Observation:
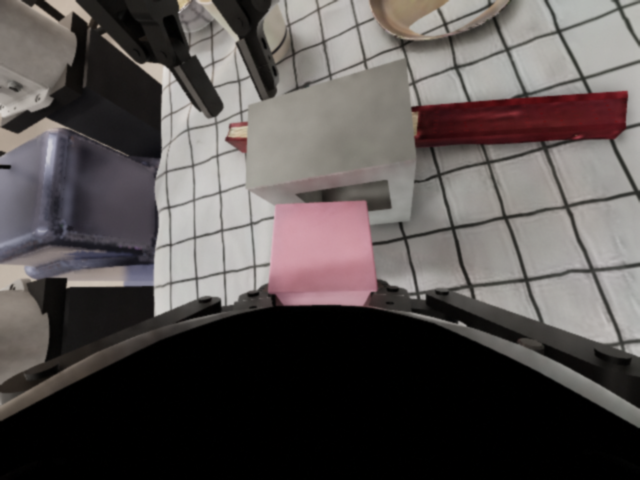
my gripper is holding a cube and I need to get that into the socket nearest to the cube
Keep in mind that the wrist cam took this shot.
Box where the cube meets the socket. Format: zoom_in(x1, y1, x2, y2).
zoom_in(160, 20, 450, 310)
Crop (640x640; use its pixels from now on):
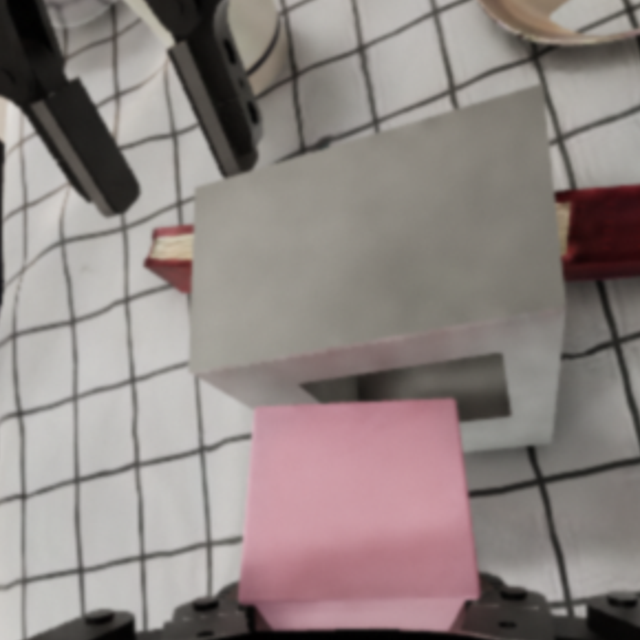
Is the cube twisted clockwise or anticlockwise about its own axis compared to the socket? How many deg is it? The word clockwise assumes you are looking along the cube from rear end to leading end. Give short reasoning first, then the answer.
Across its leading end, its midline runs from (270, 455) to (444, 449)
Matched to the socket, that would run from (278, 468) to (443, 435)
So it's rolled about 17° clockwise
So: Clockwise, 17°
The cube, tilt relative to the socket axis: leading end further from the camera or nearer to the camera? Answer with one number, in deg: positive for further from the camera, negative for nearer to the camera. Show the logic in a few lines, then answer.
If it were straight, the cube would be seen about 76° from end-on
It's seen about 58° from end-on
Its rear end leans 76 - 58 = 18° nearer to the camera, so its leading end points further from the camera
So: 18
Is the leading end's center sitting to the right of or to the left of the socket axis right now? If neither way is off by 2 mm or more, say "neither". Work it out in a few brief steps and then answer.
Leading end at (357, 452), socket at (415, 401)
Gap along the axis ≈ 15.2 mm
Pushed straight in, it lands at (356, 402)
Its miss has a component of 59.4 px to the left
Scale that way ≈ 3.39 px/mm
Offset = 59.4 / 3.39 = 17.5 mm
So: Left
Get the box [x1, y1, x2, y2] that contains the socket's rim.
[296, 352, 512, 434]
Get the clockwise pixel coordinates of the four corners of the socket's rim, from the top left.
(296, 383), (502, 352), (512, 416), (358, 434)
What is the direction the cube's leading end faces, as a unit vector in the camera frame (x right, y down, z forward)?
[-0.02, -0.88, 0.47]
